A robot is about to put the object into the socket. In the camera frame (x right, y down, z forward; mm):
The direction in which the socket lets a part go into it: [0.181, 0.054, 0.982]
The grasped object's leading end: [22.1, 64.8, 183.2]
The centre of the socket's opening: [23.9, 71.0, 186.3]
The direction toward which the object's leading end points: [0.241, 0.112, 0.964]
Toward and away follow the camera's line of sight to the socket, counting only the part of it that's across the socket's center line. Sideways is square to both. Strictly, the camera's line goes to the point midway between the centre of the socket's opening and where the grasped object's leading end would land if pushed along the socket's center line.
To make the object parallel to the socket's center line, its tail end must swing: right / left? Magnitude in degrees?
4 deg right
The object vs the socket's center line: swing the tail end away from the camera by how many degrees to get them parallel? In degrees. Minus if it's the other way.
3
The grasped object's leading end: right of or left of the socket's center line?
Left
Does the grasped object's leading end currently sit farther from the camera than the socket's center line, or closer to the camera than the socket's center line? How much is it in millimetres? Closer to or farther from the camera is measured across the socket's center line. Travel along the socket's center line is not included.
5.7 mm closer
